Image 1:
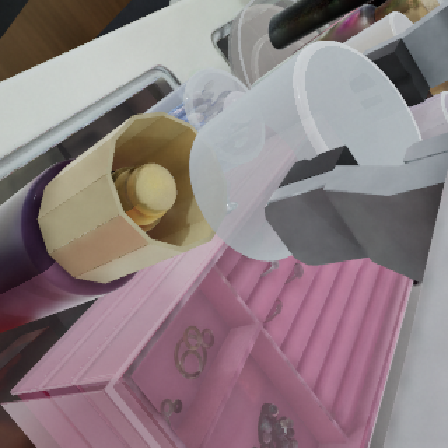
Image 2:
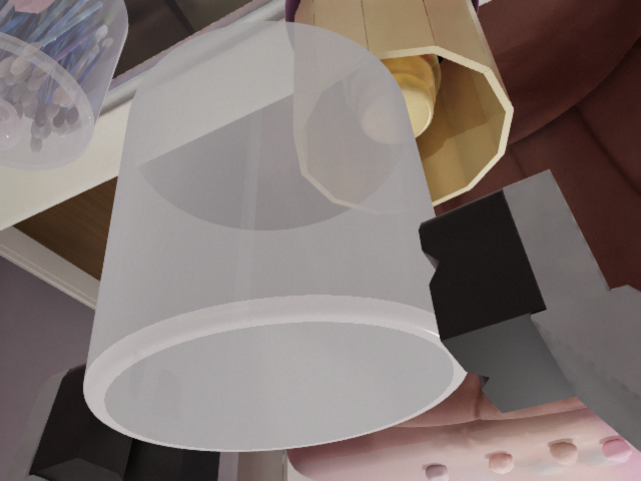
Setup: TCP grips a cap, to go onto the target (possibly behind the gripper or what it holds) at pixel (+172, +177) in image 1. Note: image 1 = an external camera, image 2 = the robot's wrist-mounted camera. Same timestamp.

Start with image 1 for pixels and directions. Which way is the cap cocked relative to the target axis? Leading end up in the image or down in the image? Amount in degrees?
3 deg down

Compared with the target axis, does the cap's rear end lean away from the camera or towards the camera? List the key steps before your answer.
Leading end at (254, 183)
30 mm back along its center line: (322, 144)
If it were straight, that would be at (329, 148)
The difference has a component of 3.7 px towards the camera
At about 1.89 px/mm, that's 3.7 / 1.89 = 2.0 mm
Its rear end leans asin(2.0 / 30) = 4° that way, so its leading end points away from the camera
So: Towards

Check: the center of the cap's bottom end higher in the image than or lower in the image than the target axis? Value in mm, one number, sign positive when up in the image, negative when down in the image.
-12.9

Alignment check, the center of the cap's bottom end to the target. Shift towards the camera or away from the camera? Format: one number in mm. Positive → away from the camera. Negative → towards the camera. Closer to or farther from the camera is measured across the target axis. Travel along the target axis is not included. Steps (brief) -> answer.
Image 1: leading end at (254, 183), target at (172, 177)
Image 2: leading end at (272, 146), target at (401, 144)
Let g be the gap along the axis, d the offset away from image 1's camera, and s the offset downward in image 1
s ≈ 12.9 mm
In image 1 it looks 21.6 mm out along the axis: 0.66 g + 0.75 d - 0.05 s = 21.6
In image 2 it looks -22.3 mm across the axis (right is positive): -1.0 d + 0.01 s = -22.3
Solving: g = 8.2 mm, d = 22.4 mm
So: -22.4
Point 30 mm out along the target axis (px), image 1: (241, 138)
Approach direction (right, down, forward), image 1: [-0.67, 0.41, 0.62]
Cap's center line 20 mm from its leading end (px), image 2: (278, 237)
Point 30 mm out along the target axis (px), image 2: (422, 267)
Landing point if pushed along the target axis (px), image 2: (273, 117)
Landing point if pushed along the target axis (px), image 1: (237, 191)
